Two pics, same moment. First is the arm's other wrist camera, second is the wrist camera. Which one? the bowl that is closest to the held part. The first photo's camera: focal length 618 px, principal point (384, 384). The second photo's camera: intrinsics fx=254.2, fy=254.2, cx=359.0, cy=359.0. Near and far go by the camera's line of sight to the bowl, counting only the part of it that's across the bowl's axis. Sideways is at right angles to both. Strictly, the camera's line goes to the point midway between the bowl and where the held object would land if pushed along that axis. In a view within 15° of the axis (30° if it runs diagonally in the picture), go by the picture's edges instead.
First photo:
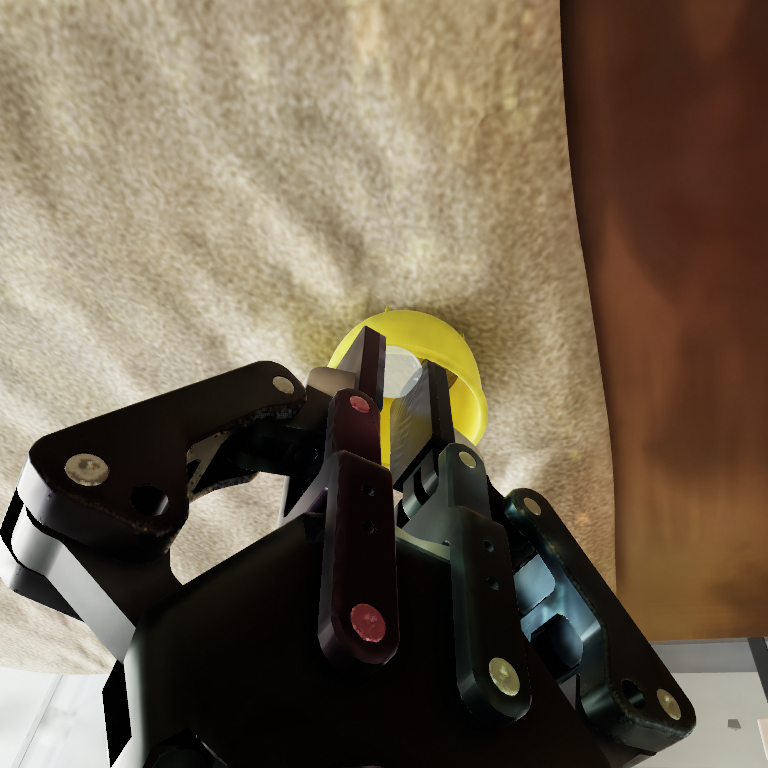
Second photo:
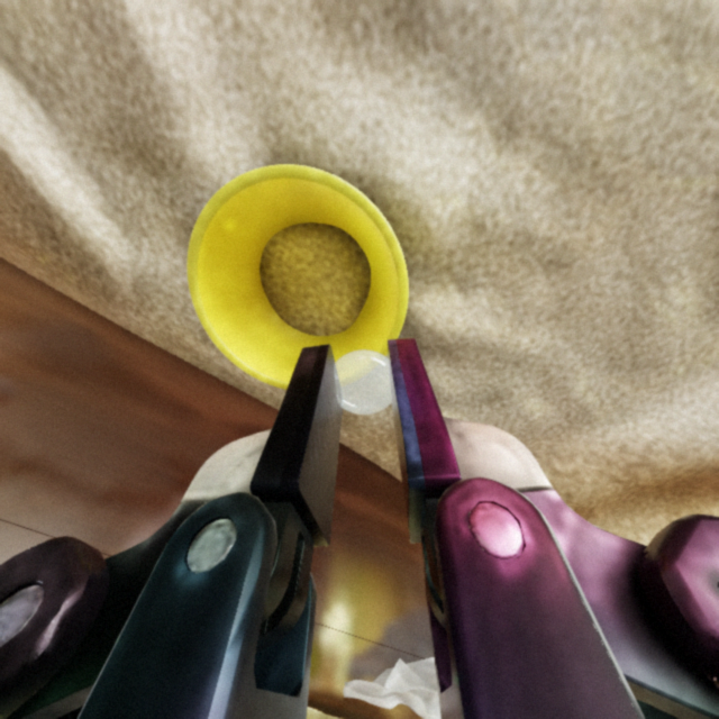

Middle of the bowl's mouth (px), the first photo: (398, 416)
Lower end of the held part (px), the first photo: (392, 365)
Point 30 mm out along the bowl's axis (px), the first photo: (388, 487)
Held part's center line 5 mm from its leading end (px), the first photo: (390, 376)
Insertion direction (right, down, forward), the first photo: [0.12, -0.68, 0.72]
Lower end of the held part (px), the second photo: (363, 377)
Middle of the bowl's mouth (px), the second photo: (297, 299)
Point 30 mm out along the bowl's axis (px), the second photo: (250, 336)
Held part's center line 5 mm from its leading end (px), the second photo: (363, 386)
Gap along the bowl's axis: 5.2 mm
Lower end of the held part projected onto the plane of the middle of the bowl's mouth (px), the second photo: (363, 368)
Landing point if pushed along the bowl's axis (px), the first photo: (393, 354)
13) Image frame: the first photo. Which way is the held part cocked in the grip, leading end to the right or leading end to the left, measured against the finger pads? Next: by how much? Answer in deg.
1° right
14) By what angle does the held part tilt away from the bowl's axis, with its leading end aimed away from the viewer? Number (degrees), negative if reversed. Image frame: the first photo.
1
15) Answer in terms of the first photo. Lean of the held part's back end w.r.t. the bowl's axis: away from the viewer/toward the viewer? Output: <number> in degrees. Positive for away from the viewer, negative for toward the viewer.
-1
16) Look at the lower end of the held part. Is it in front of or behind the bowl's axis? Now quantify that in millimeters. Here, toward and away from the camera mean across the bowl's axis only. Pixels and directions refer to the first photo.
27.0 mm in front
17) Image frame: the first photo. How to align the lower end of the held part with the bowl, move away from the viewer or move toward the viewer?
Away
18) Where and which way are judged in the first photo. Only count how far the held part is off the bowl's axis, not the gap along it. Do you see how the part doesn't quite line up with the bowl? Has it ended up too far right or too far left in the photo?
It's ended up too far left.
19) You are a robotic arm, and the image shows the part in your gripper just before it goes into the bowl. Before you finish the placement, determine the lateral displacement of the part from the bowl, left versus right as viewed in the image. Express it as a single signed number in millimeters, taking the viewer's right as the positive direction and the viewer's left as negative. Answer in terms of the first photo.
-4.6 mm
